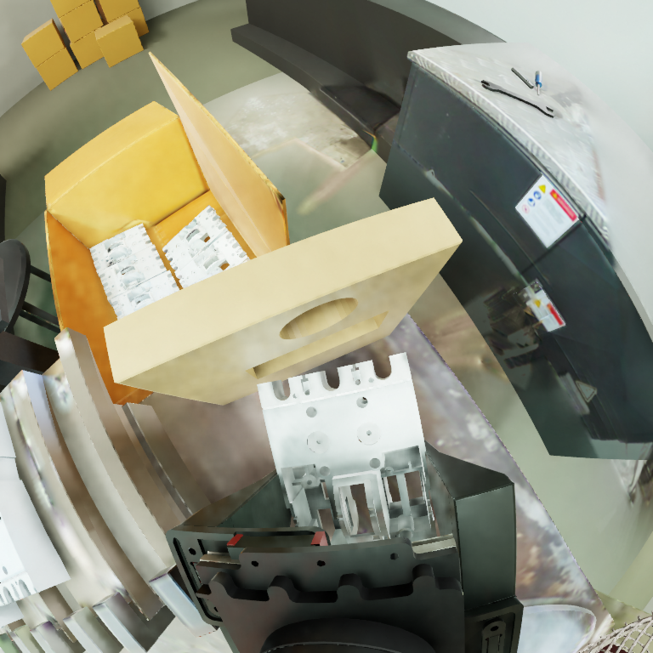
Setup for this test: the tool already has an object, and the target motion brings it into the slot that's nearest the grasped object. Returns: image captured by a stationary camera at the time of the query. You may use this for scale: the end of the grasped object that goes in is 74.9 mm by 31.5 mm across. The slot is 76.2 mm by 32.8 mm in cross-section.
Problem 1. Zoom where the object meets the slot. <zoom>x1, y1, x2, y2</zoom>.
<zoom>210, 220, 530, 540</zoom>
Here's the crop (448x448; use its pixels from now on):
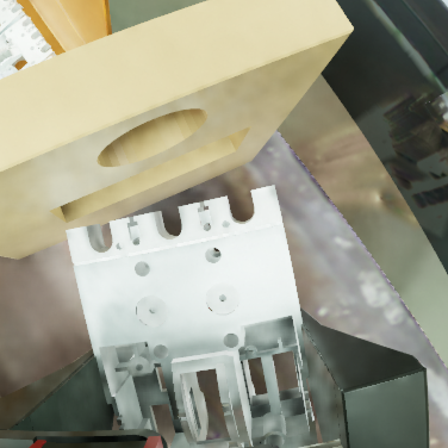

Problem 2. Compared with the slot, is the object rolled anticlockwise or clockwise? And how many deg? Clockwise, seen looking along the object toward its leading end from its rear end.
Anticlockwise, 15°

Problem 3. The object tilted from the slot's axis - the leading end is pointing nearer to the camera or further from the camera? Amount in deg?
Nearer, 7°

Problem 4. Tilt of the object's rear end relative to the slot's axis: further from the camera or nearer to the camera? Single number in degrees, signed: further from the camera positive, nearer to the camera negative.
7

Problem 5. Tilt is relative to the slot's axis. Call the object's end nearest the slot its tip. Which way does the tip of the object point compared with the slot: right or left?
Right

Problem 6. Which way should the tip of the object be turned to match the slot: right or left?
Left

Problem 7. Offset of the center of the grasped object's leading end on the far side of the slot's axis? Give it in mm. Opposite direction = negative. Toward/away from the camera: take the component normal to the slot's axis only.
3
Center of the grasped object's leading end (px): [173, 208]
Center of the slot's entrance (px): [152, 178]
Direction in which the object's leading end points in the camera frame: [-0.21, -0.97, 0.14]
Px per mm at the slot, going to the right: 2.7
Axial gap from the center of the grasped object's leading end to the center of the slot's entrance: 13 mm
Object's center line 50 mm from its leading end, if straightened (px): [228, 330]
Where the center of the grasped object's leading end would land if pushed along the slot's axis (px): [159, 176]
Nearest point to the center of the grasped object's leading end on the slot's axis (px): [167, 210]
